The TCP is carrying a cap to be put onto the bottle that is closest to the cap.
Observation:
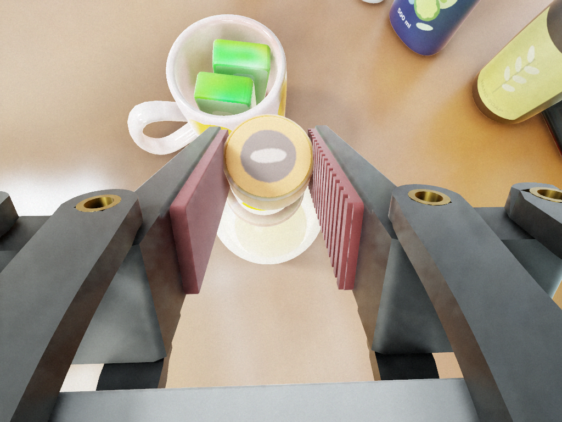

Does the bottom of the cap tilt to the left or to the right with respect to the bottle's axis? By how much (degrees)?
Left, 1 degree
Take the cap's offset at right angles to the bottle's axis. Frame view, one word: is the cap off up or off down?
up
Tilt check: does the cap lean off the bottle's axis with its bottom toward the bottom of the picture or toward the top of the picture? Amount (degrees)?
Down, 2 degrees
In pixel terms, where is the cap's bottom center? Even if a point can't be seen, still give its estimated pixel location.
[269, 168]
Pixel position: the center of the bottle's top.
[264, 184]
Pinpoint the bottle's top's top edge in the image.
[264, 145]
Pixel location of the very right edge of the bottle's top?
[304, 184]
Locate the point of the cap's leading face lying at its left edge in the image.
[226, 168]
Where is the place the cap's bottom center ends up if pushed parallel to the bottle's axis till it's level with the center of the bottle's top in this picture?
[269, 176]
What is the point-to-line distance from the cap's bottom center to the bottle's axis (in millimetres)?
4 mm
